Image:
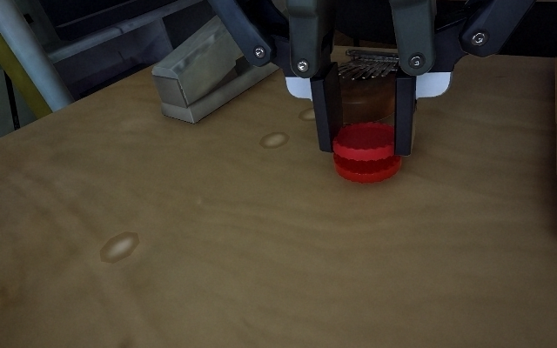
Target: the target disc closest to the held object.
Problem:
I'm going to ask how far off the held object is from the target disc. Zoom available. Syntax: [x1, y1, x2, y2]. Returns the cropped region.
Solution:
[300, 70, 420, 190]
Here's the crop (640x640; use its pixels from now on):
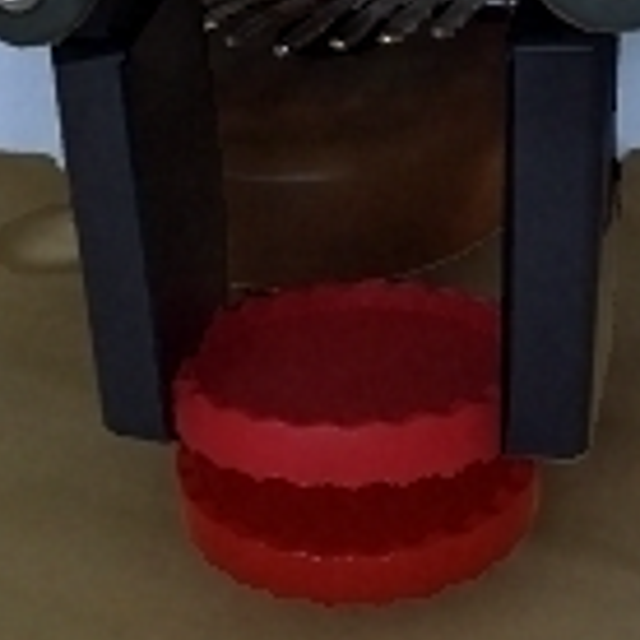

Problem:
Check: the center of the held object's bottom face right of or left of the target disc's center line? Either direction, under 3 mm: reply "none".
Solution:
none

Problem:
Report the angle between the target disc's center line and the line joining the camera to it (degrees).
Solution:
55

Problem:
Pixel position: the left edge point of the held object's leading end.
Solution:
(171,415)

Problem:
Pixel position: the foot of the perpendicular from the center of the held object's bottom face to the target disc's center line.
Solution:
(351,406)

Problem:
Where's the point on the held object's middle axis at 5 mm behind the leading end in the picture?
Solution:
(350,356)

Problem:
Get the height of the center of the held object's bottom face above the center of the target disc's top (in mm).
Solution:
4.2

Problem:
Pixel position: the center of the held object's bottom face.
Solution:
(351,408)

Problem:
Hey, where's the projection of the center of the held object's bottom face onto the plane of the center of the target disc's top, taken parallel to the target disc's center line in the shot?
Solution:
(353,447)

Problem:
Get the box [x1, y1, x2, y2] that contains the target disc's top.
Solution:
[177, 349, 539, 554]

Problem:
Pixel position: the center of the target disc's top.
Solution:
(353,445)

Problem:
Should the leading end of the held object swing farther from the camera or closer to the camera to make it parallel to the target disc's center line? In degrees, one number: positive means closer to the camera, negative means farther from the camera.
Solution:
-9

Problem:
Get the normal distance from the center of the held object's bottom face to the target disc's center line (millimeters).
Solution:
0.3
